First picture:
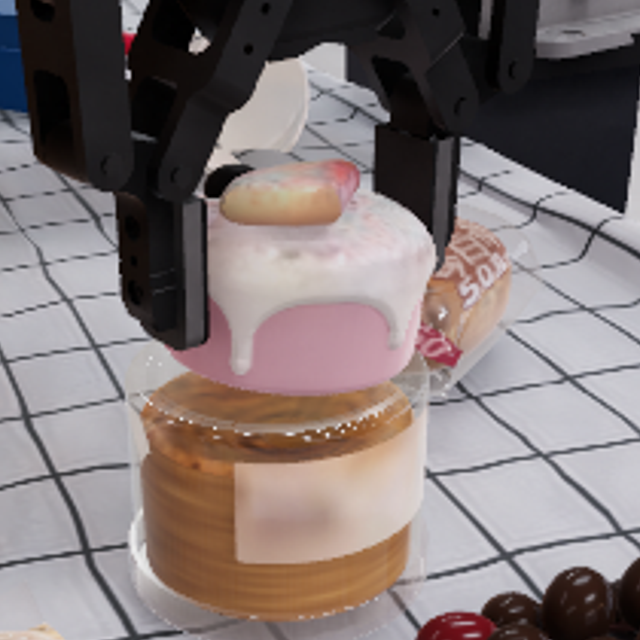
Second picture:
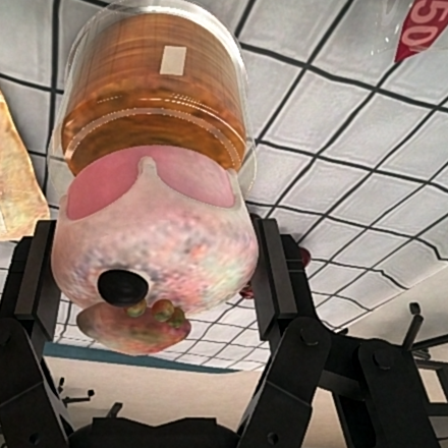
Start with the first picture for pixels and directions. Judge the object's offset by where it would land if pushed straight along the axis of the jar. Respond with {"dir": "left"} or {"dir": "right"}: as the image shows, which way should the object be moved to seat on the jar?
{"dir": "left"}
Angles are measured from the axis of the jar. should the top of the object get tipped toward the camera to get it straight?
yes
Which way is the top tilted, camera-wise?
Away from the camera.
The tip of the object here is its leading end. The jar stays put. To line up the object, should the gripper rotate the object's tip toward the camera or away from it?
Rotate the tip 3° away from the camera.
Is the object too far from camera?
No
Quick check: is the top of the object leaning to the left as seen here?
No.
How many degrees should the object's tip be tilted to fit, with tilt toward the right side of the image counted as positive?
5°
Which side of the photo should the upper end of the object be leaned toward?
The left.
